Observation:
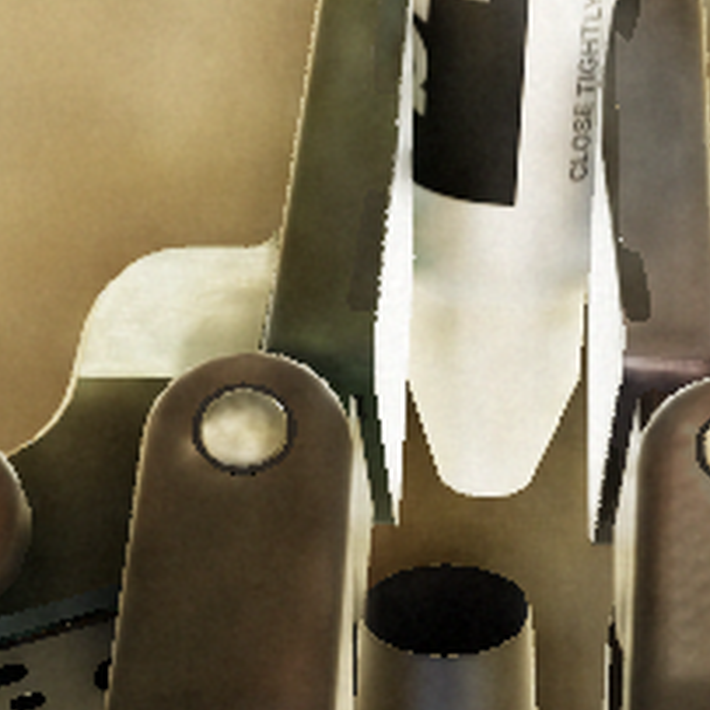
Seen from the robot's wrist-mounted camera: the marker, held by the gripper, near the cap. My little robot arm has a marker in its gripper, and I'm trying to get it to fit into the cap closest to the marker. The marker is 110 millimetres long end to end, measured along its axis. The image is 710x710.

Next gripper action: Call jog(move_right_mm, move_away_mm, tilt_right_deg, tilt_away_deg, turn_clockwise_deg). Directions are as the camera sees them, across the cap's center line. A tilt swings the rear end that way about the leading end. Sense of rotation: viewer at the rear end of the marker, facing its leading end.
jog(-3.1, -1.9, -1, 4, 0)
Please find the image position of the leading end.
(485, 470)
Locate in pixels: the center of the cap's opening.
(445, 611)
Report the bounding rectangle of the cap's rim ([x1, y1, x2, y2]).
[360, 568, 527, 659]
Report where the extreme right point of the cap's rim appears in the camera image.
(528, 612)
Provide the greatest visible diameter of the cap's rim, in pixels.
167
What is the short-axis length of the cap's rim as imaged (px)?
90
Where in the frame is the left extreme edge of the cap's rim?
(360, 610)
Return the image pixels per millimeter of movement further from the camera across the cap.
6.3
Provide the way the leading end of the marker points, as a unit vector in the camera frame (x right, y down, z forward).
[-0.09, 0.91, 0.41]
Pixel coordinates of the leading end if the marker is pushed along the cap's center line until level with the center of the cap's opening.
(481, 600)
